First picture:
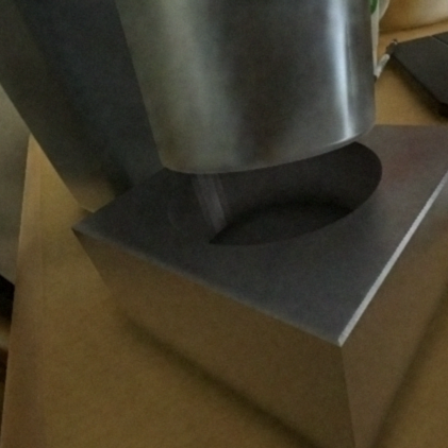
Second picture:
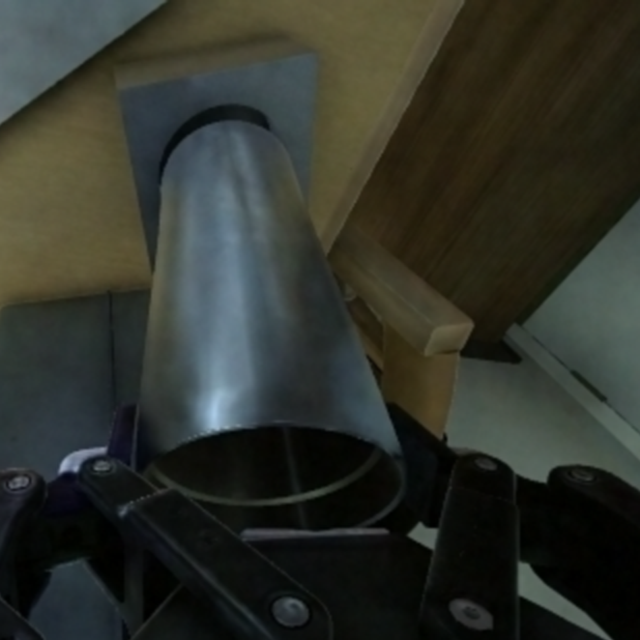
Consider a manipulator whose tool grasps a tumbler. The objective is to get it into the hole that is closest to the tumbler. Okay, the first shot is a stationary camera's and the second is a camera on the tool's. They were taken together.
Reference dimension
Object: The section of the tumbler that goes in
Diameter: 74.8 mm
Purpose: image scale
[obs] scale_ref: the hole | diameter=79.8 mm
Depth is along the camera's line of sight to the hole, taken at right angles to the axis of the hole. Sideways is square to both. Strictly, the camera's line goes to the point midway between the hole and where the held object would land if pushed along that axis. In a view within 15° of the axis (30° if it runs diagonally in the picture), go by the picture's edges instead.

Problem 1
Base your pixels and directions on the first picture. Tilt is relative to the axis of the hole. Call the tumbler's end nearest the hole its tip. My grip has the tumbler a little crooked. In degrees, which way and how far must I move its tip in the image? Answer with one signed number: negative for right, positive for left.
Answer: -3.1°
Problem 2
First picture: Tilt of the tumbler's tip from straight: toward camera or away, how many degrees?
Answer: Toward, 9.9°
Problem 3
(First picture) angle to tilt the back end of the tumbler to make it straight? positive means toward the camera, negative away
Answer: +9.9°
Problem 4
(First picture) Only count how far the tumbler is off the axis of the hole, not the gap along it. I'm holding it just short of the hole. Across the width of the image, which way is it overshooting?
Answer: To the right.
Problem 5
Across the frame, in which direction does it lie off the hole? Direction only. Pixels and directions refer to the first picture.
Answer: right
